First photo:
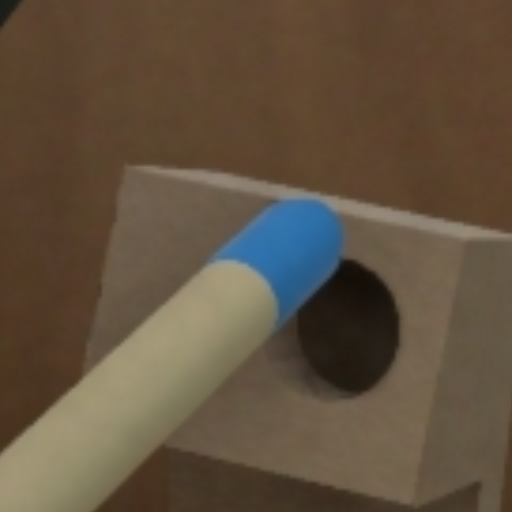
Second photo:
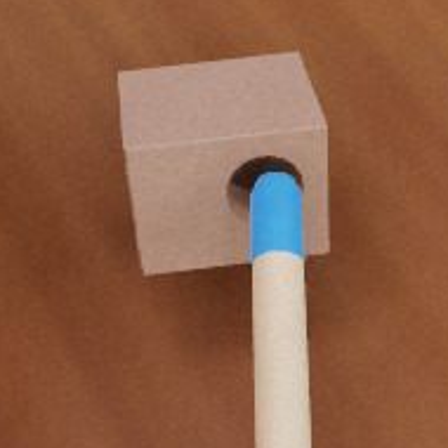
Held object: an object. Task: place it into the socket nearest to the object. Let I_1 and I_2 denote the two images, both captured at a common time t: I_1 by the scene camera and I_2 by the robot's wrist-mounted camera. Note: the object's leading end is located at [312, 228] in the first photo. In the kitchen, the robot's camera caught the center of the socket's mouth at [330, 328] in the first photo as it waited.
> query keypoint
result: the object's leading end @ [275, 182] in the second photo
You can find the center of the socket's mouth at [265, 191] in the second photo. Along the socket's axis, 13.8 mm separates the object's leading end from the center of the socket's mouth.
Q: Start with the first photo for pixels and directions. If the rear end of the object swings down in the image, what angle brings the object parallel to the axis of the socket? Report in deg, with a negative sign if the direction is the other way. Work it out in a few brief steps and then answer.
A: Leading end at [312, 228]
30 mm back along its center line: [145, 388]
If it were straight, that would be at [209, 227]
The difference has a component of 162.9 px down in the image
At about 12.99 px/mm, that's 162.9 / 12.99 = 12.5 mm
Its rear end leans asin(12.5 / 30) = 25° that way, so its leading end points up in the image
So: -25

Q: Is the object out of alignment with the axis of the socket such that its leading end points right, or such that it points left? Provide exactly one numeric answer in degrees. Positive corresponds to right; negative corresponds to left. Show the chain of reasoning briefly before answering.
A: Leading end at [312, 228]
30 mm back along its center line: [145, 388]
If it were straight, that would be at [209, 227]
The difference has a component of 77.6 px left
At about 12.35 px/mm, that's 77.6 / 12.35 = 6.3 mm
Its rear end leans asin(6.3 / 30) = 12° that way, so its leading end points right
So: 12

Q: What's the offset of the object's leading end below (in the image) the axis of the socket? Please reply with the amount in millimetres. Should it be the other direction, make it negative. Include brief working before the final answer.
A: Leading end at [312, 228], socket at [330, 328]
Gap along the axis ≈ 13.8 mm
Pushed straight in, it lands at [352, 229]
Its miss has a component of 99.7 px up in the image
Scale that way ≈ 10.88 px/mm
Offset = 99.7 / 10.88 = 9.2 mm
So: -9.2

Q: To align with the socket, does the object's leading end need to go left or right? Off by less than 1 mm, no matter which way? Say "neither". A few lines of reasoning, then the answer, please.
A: Leading end at [312, 228], socket at [330, 328]
Gap along the axis ≈ 13.8 mm
Pushed straight in, it lands at [352, 229]
Its miss has a component of 22.2 px right
Scale that way ≈ 10.53 px/mm
Offset = 22.2 / 10.53 = 2.1 mm
So: Left

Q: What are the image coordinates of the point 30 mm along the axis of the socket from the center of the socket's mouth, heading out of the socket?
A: [235, 341]

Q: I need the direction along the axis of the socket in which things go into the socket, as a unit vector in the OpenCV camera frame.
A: [0.28, -0.01, 0.96]

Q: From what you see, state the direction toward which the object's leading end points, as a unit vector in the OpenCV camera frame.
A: [0.45, -0.42, 0.79]

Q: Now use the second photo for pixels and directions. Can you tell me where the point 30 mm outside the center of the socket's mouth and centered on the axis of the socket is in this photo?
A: [292, 291]

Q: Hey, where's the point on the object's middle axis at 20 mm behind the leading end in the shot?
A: [278, 296]

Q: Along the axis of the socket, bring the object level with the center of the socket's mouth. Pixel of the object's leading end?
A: [263, 141]
